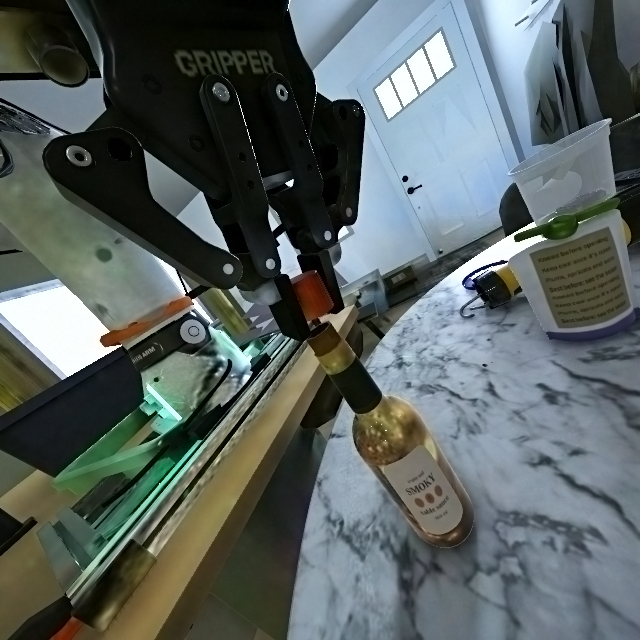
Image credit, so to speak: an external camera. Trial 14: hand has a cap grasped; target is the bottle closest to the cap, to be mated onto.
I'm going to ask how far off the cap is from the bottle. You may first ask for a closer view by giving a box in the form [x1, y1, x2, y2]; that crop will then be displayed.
[270, 260, 380, 370]
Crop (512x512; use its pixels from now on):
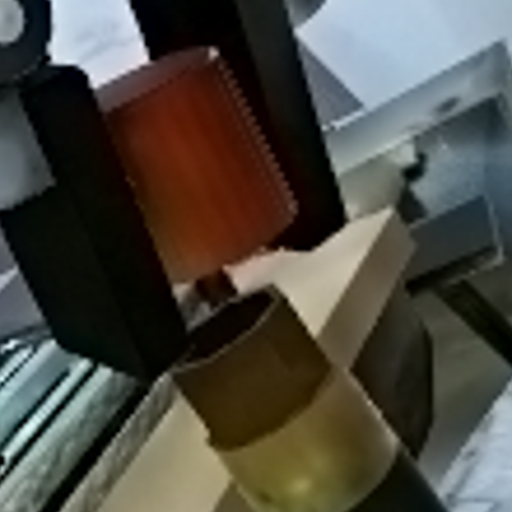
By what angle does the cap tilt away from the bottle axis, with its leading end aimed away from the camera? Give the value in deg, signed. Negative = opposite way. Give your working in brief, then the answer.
If it were straight, the cap would be seen about 77° from end-on
It's seen about 73° from end-on
Its top leans 77 - 73 = 4° closer to the camera, so its leading end points farther from the camera
=> 4
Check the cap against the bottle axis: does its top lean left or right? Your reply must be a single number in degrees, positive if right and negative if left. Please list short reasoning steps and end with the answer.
Leading end at (207, 244)
20 mm back along its center line: (139, 93)
If it were straight, that would be at (113, 106)
The difference has a component of 28.2 px right
At about 8.58 px/mm, that's 28.2 / 8.58 = 3.3 mm
Its top leans asin(3.3 / 20) = 9° that way, so its leading end points left
=> 9
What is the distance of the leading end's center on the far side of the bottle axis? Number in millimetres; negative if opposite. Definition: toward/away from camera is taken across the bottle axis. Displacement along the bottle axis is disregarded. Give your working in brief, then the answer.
Leading end at (207, 244), bottle at (221, 328)
Gap along the axis ≈ 11.0 mm
Pushed straight on, it lands at (255, 315)
Its miss has a component of 9.1 px closer to the camera
Scale that way ≈ 2.29 px/mm
Offset = 9.1 / 2.29 = 4.0 mm
=> -4.0
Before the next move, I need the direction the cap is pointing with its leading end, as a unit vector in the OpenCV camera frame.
[0.38, 0.86, 0.33]
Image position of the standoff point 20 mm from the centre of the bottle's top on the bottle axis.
(132, 199)
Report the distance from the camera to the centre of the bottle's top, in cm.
14.5 cm
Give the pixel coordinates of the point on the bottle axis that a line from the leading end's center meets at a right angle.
(173, 259)
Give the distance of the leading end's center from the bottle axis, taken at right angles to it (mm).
6.0 mm
